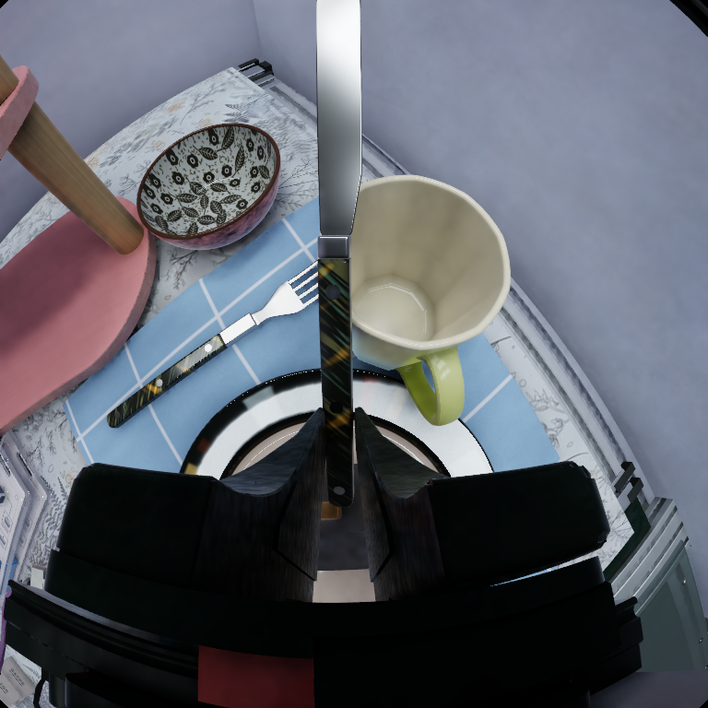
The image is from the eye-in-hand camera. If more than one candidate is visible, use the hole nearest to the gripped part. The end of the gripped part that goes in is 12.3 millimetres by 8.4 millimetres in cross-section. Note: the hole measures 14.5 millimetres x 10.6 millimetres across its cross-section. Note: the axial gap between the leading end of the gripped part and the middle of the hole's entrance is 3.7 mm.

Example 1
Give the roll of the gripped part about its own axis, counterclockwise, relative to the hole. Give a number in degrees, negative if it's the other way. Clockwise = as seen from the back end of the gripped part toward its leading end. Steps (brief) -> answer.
Across its leading end, its midline runs from [332, 501] to [350, 503]
Matched to the hole, that would run from [332, 503] to [350, 502]
So it's rolled about 10° clockwise
Answer: -10

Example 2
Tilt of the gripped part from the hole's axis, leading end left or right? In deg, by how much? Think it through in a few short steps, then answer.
Leading end at [341, 502]
50 mm back along its center line: [338, 420]
If it were straight, that would be at [339, 419]
The difference has a component of 1.1 px left
At about 2.38 px/mm, that's 1.1 / 2.38 = 0.5 mm
Its back end leans asin(0.5 / 50) = 1° that way, so its leading end points right
Answer: 1 deg right

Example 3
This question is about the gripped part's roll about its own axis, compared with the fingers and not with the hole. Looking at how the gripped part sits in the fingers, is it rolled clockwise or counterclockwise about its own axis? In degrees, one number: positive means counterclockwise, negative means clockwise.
-8

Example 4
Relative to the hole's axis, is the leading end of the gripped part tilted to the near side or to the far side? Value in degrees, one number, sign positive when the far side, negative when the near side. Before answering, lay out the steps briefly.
If it were straight, the gripped part would be seen about 44° from end-on
It's seen about 43° from end-on
Its back end leans 44 - 43 = 1° to the near side, so its leading end points to the far side
Answer: 1

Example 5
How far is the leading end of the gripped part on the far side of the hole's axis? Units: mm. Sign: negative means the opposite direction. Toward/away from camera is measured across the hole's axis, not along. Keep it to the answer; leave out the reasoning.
1.7

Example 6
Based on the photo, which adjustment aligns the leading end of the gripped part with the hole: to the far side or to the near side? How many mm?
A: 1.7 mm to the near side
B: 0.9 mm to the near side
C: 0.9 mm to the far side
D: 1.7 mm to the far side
A

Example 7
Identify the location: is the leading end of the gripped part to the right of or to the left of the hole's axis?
Right

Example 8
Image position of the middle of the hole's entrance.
[323, 510]

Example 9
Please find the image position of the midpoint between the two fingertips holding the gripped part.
[338, 402]

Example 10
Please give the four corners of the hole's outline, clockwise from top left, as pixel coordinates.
[309, 503], [337, 503], [338, 518], [308, 518]

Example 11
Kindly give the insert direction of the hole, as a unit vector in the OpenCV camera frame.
[0.00, 0.93, 0.36]

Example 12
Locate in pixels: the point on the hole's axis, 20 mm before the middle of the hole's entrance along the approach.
[321, 482]

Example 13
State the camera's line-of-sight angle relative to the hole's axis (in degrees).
43

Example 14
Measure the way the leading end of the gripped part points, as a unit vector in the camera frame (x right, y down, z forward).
[0.00, 0.93, 0.37]

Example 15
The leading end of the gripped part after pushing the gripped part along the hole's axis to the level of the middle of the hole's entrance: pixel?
[341, 507]

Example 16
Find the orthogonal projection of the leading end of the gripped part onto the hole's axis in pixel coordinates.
[323, 505]

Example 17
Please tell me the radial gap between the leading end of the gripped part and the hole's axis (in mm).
9.3
